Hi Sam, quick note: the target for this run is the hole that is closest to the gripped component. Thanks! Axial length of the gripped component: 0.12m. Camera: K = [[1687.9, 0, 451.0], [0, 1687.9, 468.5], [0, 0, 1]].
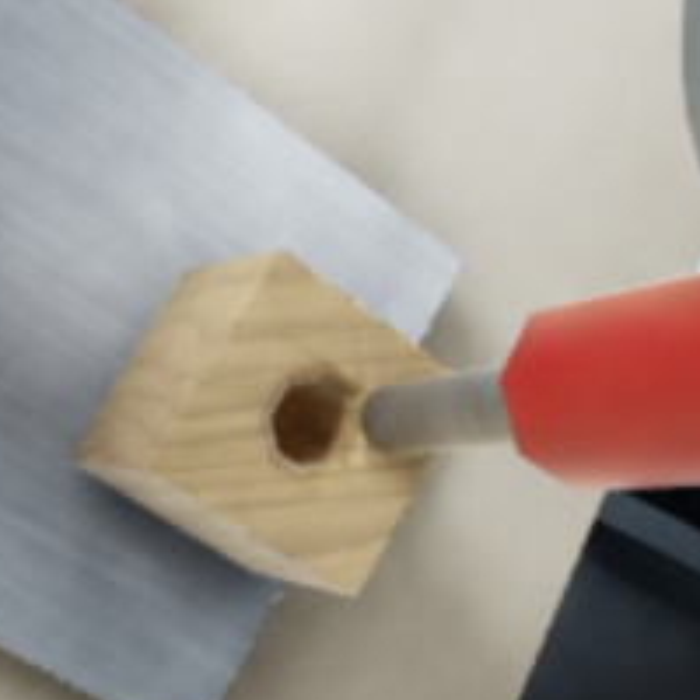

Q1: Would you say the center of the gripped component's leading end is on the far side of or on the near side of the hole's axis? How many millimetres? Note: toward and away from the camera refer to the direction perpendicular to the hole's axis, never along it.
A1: 8.9 mm to the far side
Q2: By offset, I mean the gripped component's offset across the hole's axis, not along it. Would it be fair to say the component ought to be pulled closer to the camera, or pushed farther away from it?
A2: pulled
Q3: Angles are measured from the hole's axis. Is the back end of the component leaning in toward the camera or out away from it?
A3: away
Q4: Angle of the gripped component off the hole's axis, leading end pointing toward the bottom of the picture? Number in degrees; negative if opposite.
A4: 4
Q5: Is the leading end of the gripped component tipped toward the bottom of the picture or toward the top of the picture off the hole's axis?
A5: down
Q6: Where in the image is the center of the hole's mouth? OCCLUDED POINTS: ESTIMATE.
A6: (319,425)
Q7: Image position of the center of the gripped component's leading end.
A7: (389,420)
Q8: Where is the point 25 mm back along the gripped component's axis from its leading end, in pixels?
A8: (498,405)
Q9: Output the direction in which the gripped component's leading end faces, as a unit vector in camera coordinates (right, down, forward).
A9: [-0.50, 0.04, 0.87]
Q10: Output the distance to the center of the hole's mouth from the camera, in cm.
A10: 19.9 cm
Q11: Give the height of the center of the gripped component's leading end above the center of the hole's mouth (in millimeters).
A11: 0.6
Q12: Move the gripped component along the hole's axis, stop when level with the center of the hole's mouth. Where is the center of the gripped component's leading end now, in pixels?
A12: (387,420)
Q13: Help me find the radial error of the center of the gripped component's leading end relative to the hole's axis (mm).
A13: 9.0
